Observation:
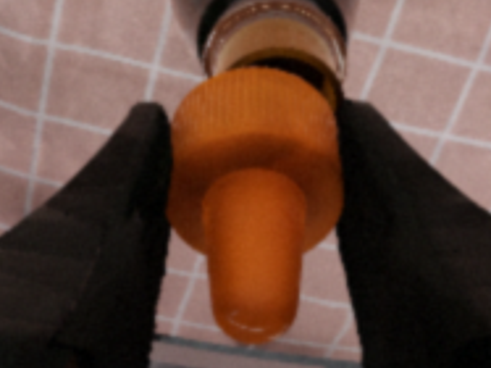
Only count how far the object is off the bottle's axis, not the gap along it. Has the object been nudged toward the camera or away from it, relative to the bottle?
Away from it
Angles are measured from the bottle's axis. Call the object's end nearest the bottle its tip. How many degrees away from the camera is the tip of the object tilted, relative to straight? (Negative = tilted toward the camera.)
-2.7°
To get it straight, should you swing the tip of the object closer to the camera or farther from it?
farther
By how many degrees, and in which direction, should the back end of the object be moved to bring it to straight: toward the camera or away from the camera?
2.7°, toward the camera
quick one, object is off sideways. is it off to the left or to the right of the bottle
to the left
